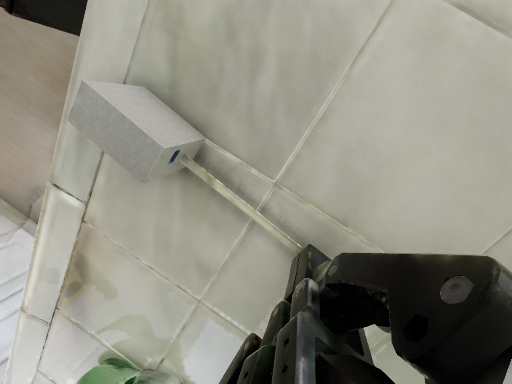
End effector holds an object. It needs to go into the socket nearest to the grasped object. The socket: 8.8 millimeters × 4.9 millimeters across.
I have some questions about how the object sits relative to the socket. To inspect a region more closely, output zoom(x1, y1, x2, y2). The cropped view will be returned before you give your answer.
zoom(160, 110, 260, 210)
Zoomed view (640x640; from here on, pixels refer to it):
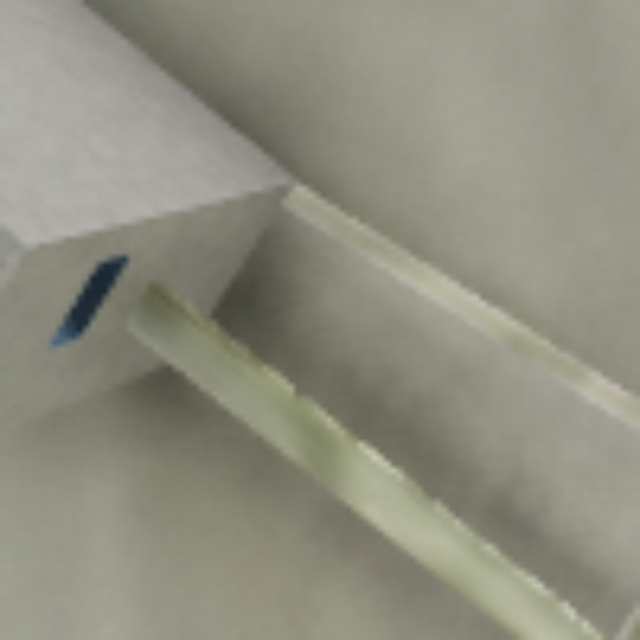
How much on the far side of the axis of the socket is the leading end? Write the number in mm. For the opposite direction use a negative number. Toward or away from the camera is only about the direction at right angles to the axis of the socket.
8.6
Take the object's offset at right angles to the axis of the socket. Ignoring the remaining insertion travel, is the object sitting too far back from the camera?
Yes.
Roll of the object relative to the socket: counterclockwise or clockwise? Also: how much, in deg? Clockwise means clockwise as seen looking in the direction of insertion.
Unclear from this view: probably between 7° clockwise and 43° counterclockwise. I'd look again from closer, or from another side.
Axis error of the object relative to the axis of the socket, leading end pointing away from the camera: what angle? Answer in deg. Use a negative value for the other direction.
-2
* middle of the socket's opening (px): (89, 301)
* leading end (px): (141, 303)
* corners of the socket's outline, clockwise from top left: (98, 264), (131, 254), (81, 336), (48, 347)
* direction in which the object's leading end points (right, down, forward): [-0.78, -0.62, -0.02]
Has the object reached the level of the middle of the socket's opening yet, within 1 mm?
yes
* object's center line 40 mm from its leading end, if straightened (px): (496, 600)
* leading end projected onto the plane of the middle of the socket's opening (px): (136, 299)
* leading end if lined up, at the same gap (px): (94, 305)
